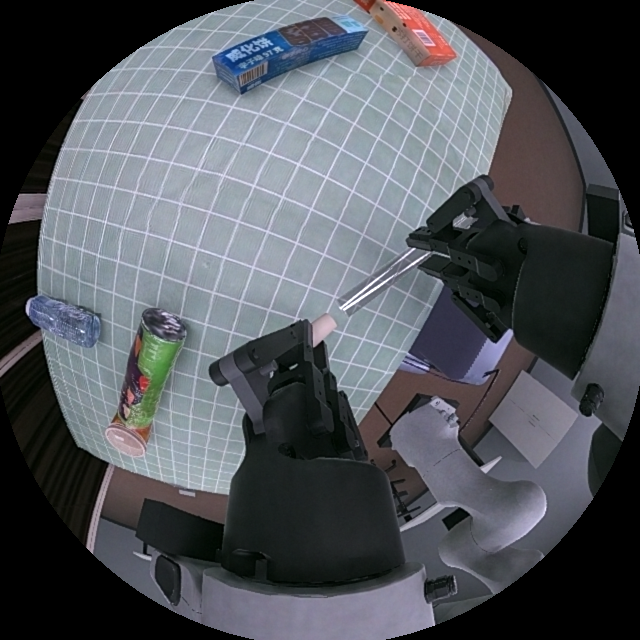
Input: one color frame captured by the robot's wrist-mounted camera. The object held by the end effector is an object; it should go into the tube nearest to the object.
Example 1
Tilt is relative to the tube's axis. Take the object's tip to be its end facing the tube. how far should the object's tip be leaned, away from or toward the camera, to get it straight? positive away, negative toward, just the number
-7°
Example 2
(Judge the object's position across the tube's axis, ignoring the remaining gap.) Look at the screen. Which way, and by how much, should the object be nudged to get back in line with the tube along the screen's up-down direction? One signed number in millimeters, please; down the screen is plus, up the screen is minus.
-1.9 mm
